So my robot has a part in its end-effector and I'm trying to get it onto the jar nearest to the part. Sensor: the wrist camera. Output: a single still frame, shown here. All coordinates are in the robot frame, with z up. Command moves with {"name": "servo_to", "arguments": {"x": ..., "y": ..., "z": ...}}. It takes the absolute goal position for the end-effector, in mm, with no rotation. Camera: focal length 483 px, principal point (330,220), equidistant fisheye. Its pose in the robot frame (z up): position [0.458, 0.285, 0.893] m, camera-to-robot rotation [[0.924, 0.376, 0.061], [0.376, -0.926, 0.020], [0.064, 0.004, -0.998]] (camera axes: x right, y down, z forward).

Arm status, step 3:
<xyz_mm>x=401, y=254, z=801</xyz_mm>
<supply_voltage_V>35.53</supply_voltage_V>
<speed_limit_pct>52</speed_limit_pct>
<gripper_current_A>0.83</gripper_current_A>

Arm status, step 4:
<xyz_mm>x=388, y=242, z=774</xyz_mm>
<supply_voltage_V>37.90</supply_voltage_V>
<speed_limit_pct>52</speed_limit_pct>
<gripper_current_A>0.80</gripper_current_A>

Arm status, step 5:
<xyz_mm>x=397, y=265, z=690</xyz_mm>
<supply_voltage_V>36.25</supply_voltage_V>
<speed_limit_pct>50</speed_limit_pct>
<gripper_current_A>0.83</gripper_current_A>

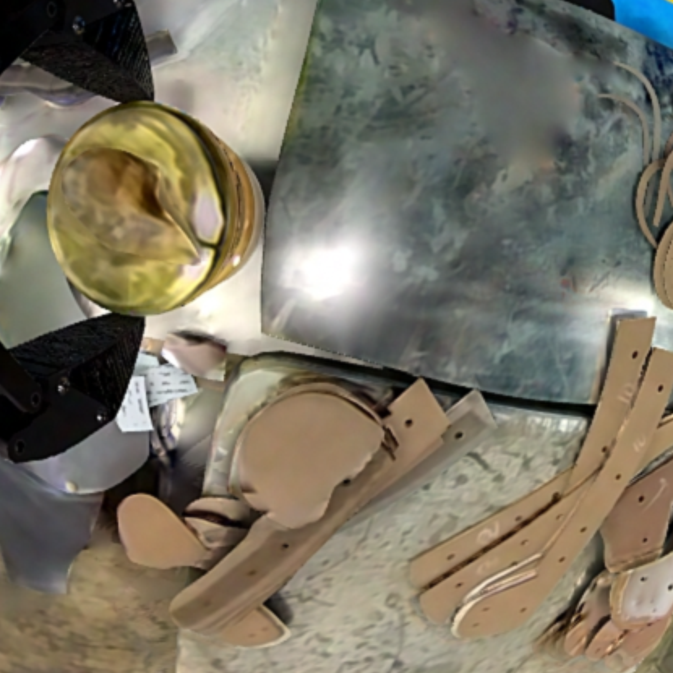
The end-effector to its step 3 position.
{"name": "servo_to", "arguments": {"x": 401, "y": 254, "z": 801}}

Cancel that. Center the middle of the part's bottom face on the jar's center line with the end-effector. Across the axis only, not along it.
{"name": "servo_to", "arguments": {"x": 397, "y": 265, "z": 690}}

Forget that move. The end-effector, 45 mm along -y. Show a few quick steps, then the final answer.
Now at x=397, y=265, z=690
Move by x=0, y=-45, z=0
x: 397 + 0 = 397
y: 265 - 45 = 220
z: 690 + 0 = 690
Final answer: {"name": "servo_to", "arguments": {"x": 397, "y": 220, "z": 690}}
